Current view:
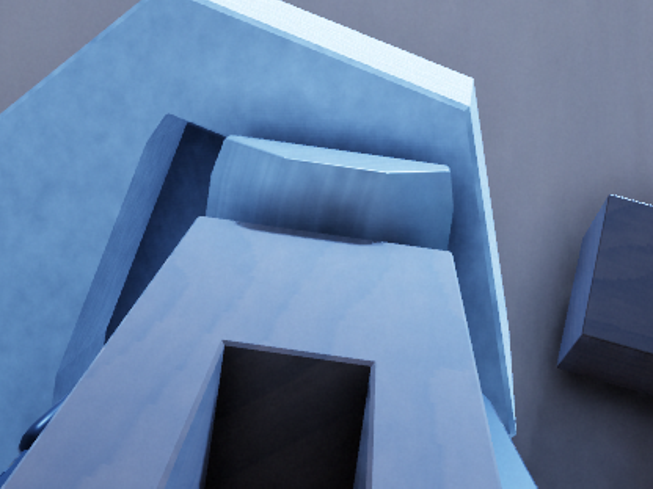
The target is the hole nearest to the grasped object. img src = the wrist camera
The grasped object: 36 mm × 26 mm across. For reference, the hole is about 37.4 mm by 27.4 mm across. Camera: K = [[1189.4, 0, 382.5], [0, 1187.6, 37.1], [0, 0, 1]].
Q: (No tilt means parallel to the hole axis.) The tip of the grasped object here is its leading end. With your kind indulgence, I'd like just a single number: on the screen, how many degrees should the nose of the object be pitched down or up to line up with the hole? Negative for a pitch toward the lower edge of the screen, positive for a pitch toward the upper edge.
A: -2°
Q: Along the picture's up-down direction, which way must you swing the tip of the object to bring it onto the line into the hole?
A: Downward
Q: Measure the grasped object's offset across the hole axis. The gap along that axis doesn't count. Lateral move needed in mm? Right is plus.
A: -12.4 mm
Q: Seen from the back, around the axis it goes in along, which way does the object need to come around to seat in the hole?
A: Clockwise
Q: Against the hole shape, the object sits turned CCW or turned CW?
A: CCW
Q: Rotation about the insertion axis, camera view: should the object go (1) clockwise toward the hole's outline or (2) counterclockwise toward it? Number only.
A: 1
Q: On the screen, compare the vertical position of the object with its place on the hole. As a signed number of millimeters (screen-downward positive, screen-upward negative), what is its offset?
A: -0.7 mm
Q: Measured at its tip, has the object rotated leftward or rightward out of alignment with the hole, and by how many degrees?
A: Leftward, 5°
